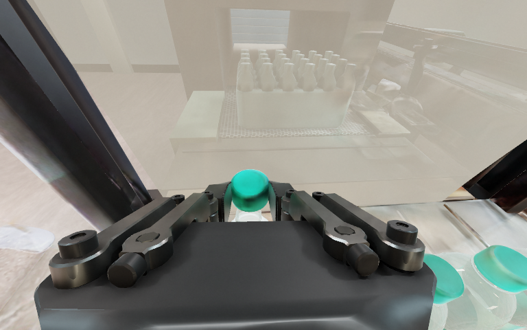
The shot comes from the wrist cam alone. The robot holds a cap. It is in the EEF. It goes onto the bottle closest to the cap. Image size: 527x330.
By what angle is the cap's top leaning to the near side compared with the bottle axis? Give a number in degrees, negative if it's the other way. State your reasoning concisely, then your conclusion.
If it were straight, the cap would be seen about 39° from end-on
It's seen about 38° from end-on
Its top leans 39 - 38 = 1° to the near side, so its lower end points to the far side
Final answer: 1
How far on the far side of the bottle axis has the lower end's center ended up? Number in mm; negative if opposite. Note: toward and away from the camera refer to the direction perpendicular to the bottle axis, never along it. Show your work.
Lower end at (250, 196), bottle at (248, 214)
Gap along the axis ≈ 29.4 mm
Pushed straight on, it lands at (250, 216)
Its miss has a component of 2.6 px to the near side
Scale that way ≈ 0.92 px/mm
Offset = 2.6 / 0.92 = 2.8 mm
Final answer: -2.8
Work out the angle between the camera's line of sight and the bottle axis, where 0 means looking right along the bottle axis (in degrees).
34°
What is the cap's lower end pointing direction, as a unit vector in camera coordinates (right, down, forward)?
[-0.04, 0.73, 0.68]
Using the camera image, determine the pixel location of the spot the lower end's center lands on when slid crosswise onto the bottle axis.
(247, 193)
